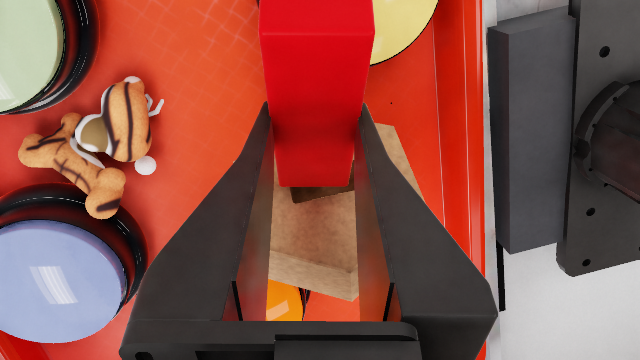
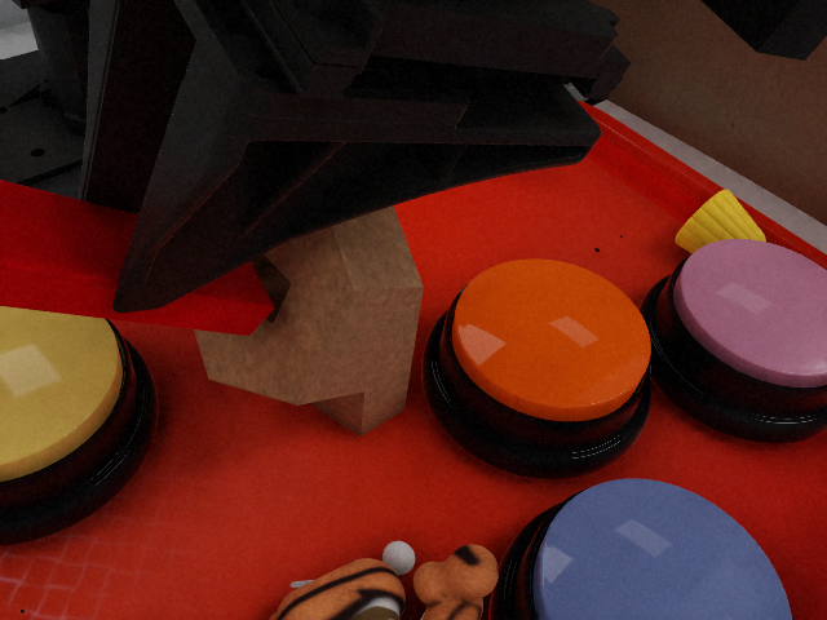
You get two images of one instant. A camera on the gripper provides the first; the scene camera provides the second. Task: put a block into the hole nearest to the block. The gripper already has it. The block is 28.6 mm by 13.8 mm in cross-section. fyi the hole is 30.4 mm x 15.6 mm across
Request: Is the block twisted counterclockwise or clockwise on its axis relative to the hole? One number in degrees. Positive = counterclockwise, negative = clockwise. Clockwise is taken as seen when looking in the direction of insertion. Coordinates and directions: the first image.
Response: -11.9
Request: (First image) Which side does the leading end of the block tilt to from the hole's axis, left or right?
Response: Left
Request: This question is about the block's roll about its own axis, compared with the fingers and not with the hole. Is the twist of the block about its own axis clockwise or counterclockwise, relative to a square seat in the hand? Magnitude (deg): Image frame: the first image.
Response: 1.1 degrees counterclockwise
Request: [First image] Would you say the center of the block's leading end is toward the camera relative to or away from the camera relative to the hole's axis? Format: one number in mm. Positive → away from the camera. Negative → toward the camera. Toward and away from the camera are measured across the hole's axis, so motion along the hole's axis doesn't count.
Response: +1
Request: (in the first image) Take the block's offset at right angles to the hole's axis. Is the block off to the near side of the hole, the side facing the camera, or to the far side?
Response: far
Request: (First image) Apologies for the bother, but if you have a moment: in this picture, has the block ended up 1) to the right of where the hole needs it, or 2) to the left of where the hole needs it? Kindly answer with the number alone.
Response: 2
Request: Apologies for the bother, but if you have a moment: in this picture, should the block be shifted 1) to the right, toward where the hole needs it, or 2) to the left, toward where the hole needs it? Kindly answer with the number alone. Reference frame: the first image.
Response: 1
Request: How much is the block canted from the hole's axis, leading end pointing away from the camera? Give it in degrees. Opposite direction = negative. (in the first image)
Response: +9.5
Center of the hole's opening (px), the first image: (324, 181)
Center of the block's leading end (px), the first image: (313, 172)
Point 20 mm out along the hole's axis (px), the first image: (321, 152)
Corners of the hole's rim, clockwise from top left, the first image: (286, 174), (354, 159), (364, 188), (293, 204)
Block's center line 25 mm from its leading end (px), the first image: (314, 142)
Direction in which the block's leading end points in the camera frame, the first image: [-0.02, 0.43, 0.90]
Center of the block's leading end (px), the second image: (245, 287)
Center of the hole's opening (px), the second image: (254, 275)
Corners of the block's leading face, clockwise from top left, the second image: (240, 238), (277, 308), (250, 338), (214, 268)
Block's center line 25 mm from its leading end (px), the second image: (177, 274)
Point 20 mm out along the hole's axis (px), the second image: (200, 276)
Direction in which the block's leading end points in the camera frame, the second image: [0.57, 0.12, 0.81]
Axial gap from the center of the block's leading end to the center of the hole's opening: 6 mm
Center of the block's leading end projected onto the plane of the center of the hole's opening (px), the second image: (259, 287)
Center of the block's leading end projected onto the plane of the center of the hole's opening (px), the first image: (314, 180)
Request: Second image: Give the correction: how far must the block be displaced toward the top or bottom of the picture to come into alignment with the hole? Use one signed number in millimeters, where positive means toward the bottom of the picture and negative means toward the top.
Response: -4 mm
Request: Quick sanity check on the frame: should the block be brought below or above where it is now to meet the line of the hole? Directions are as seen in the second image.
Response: Above
